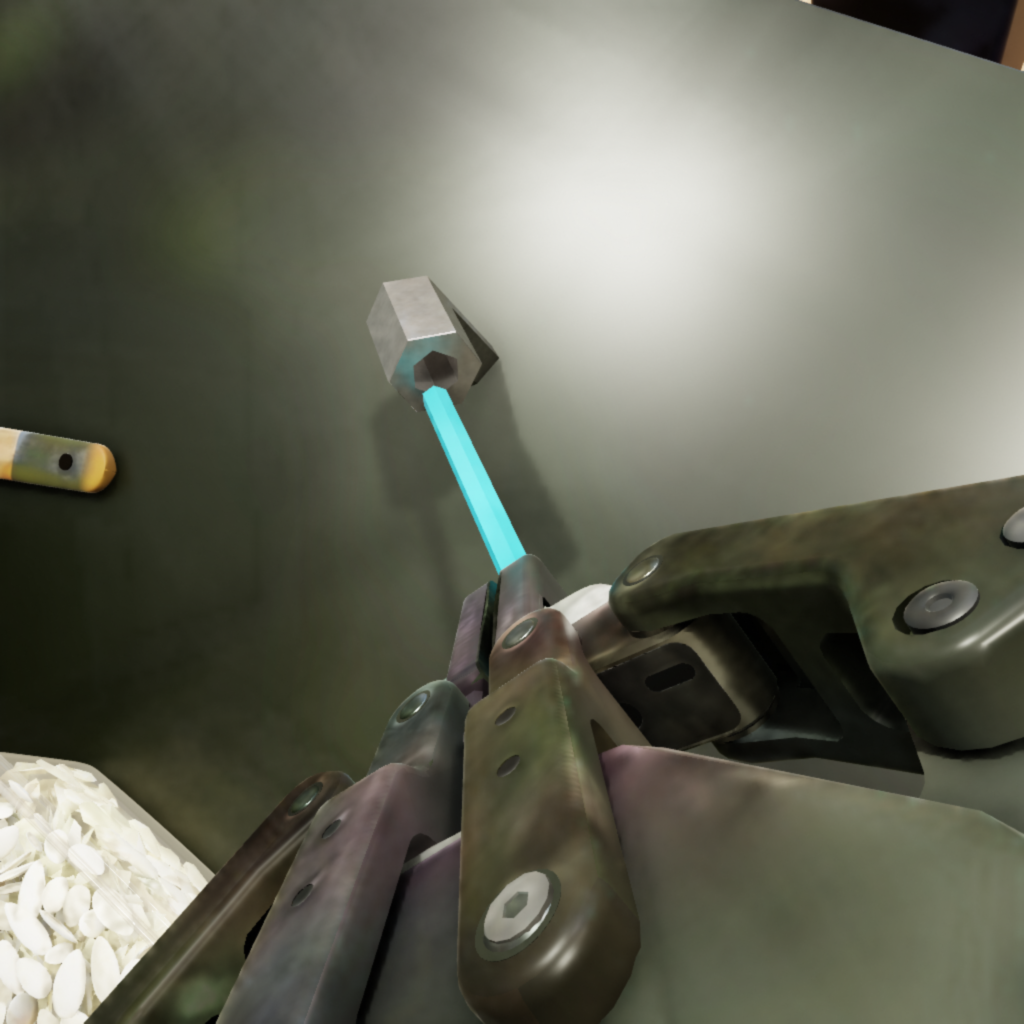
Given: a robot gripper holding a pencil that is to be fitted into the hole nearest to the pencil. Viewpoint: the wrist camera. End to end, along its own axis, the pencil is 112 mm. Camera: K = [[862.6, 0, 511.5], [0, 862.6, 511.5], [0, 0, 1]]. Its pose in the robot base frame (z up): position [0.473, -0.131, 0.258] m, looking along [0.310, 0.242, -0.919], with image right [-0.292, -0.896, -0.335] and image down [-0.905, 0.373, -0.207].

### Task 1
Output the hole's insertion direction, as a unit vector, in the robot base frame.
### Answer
[0.87, 0.21, -0.45]
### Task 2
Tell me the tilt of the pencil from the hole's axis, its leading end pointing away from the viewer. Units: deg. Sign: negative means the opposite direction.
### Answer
1
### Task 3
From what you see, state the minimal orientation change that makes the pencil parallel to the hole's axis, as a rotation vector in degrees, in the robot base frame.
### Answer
[0, -1, 0]
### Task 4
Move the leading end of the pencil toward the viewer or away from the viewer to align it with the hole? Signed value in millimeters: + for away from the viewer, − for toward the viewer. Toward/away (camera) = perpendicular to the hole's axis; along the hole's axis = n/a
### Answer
-5
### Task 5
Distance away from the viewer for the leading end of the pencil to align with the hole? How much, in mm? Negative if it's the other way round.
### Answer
-5
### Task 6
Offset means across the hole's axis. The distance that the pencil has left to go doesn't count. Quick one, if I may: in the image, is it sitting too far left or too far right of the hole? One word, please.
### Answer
left
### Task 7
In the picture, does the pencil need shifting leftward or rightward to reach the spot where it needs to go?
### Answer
It needs shifting rightward.
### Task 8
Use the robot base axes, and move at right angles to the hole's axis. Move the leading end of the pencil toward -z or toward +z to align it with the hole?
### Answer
+z
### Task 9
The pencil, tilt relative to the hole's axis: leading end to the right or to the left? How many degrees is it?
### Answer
0 degrees
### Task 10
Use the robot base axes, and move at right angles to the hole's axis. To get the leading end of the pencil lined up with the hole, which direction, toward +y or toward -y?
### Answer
-y
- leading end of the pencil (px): [435, 397]
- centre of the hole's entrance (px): [436, 373]
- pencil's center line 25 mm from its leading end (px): [457, 449]
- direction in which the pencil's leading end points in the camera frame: [-0.28, -0.61, 0.74]
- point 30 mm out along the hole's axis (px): [464, 435]
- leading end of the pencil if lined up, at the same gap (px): [438, 379]
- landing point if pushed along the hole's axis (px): [432, 390]
